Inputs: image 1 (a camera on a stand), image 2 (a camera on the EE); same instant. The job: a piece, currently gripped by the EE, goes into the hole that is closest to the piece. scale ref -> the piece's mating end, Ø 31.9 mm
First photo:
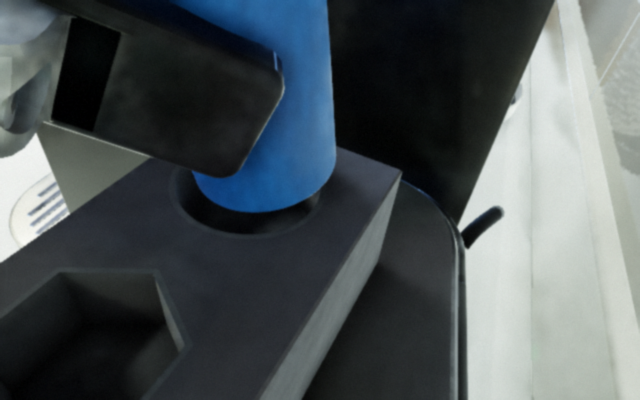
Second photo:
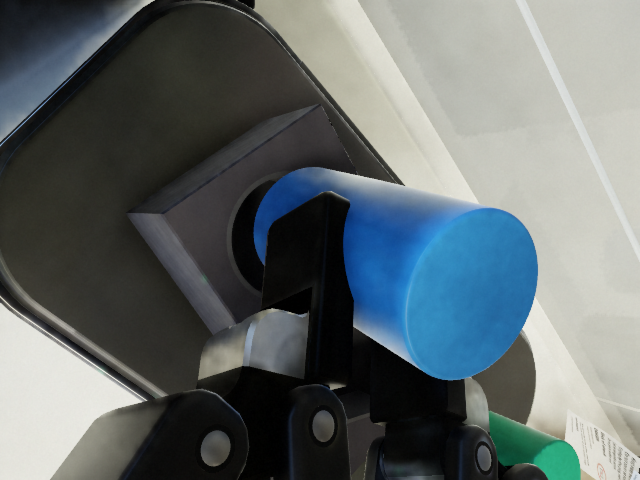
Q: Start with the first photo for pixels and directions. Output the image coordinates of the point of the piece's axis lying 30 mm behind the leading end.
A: [234, 31]
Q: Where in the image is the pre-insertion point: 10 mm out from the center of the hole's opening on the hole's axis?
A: [248, 146]
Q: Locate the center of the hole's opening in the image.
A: [249, 181]
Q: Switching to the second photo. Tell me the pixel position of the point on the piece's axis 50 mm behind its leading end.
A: [435, 283]
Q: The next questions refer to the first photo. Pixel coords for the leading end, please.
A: [266, 161]
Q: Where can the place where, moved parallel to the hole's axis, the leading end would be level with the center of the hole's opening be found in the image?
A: [265, 183]
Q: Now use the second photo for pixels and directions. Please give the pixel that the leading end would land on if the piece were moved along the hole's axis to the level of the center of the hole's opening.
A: [296, 225]
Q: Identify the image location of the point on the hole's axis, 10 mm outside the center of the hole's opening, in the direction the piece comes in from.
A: [308, 239]
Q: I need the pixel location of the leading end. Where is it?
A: [308, 225]
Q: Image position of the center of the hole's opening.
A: [289, 237]
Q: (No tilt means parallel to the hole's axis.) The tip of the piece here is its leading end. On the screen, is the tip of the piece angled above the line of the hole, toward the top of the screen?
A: Yes
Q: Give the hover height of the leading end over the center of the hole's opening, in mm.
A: 6.4 mm
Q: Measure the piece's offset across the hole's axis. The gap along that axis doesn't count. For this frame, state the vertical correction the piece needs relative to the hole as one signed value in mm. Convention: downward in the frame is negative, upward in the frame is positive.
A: -3.4 mm
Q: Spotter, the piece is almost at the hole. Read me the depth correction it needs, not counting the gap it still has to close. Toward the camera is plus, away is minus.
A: +1.8 mm
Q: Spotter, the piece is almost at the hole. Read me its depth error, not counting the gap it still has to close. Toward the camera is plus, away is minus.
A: -1.8 mm
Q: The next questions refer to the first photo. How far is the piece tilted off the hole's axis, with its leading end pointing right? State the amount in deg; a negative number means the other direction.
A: 11
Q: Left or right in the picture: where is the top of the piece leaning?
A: Left
